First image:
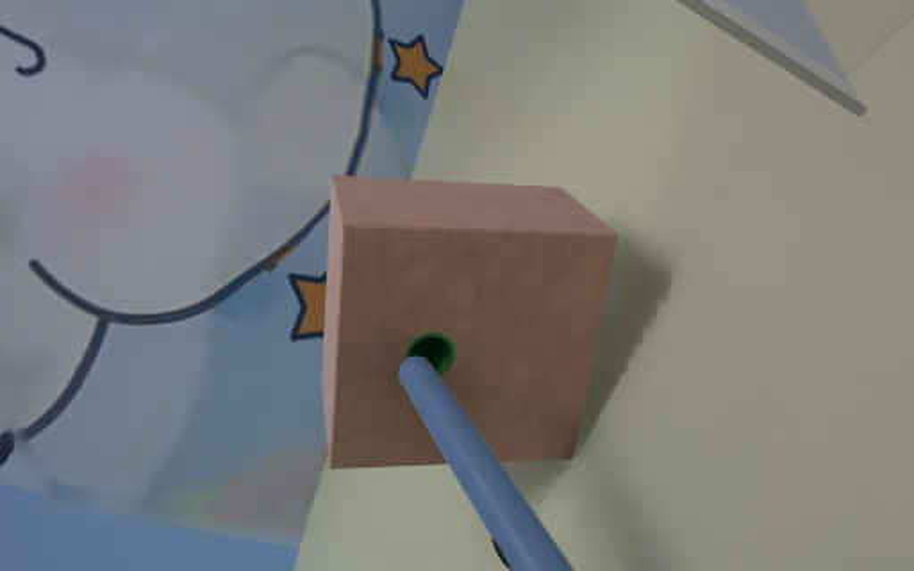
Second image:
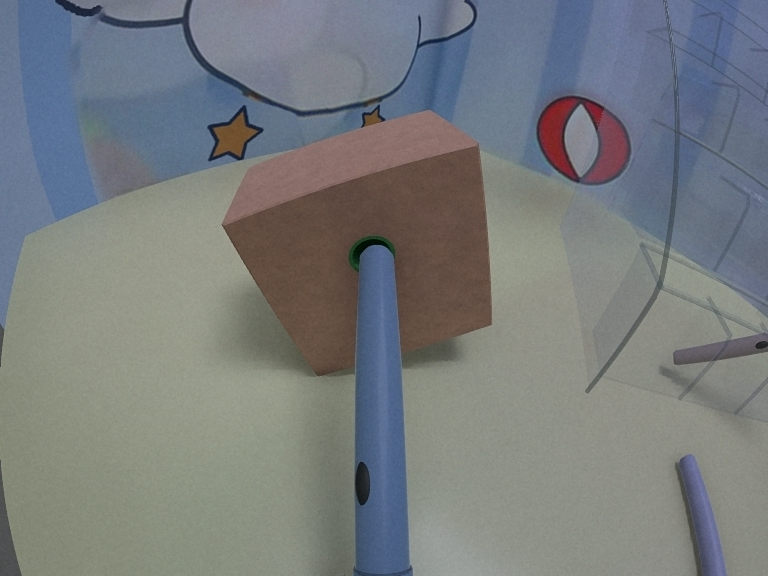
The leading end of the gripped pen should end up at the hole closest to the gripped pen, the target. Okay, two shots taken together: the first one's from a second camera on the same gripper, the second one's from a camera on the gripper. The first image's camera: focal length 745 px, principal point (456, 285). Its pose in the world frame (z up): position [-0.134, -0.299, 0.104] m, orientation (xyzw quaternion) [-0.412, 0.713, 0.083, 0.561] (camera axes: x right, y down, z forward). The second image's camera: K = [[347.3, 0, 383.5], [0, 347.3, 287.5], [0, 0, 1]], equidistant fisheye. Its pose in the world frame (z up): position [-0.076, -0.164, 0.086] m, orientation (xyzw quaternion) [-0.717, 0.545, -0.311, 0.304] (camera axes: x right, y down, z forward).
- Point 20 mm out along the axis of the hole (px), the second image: (381, 294)
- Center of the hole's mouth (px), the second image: (372, 256)
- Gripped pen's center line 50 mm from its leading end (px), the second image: (379, 425)
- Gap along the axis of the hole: 10.3 mm
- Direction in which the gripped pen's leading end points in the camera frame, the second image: [-0.02, -0.86, 0.52]
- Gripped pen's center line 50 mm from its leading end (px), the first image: (494, 494)
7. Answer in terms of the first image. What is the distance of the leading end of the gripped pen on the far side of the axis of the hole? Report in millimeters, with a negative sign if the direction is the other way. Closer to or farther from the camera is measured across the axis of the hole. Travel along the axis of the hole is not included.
-4.9
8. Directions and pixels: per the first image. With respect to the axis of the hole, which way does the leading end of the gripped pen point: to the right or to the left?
Left
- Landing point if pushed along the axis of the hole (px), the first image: (405, 349)
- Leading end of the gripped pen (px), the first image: (411, 366)
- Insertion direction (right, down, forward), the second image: [-0.17, -0.63, 0.76]
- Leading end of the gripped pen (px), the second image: (376, 252)
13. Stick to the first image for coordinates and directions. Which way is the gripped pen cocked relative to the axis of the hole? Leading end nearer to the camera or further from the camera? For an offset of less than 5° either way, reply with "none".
Nearer
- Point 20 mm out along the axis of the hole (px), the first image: (443, 388)
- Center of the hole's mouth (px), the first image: (430, 355)
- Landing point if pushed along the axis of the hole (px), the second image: (371, 235)
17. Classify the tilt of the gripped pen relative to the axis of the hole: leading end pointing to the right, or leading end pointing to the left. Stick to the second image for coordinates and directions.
Right
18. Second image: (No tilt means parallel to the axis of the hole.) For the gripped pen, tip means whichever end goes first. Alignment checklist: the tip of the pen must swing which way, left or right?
left
